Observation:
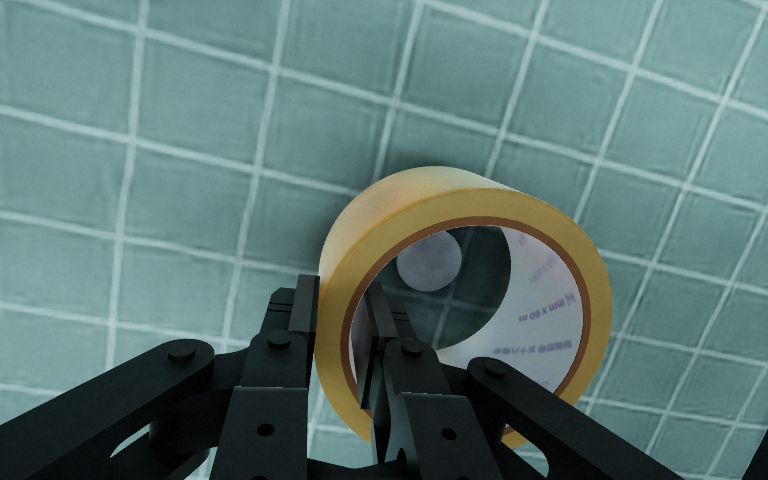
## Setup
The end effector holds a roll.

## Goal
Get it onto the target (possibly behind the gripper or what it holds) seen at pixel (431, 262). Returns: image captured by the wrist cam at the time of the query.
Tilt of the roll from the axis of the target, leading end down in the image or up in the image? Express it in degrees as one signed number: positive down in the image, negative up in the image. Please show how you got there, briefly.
Leading end at (429, 276)
50 mm back along its center line: (465, 334)
If it were straight, that would be at (466, 333)
The difference has a component of 1.1 px down in the image
At about 2.84 px/mm, that's 1.1 / 2.84 = 0.4 mm
Its tail end leans asin(0.4 / 50) = 0° that way
So: 0

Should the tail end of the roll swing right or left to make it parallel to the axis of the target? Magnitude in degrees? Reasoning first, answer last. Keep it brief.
Leading end at (429, 276)
50 mm back along its center line: (465, 334)
If it were straight, that would be at (466, 333)
The difference has a component of 0.8 px left
At about 3.07 px/mm, that's 0.8 / 3.07 = 0.3 mm
Its tail end leans asin(0.3 / 50) = 0° that way
So: 0°

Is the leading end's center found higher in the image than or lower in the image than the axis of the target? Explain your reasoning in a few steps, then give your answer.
Leading end at (429, 276), target at (431, 262)
Gap along the axis ≈ 0.4 mm
Pushed straight on, it lands at (428, 275)
Its miss has a component of 13.4 px down in the image
Scale that way ≈ 2.18 px/mm
Offset = 13.4 / 2.18 = 6.1 mm
So: Lower
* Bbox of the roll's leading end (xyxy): [318, 165, 532, 370]
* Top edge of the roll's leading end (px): (433, 165)
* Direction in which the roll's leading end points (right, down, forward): [-0.12, -0.29, 0.95]
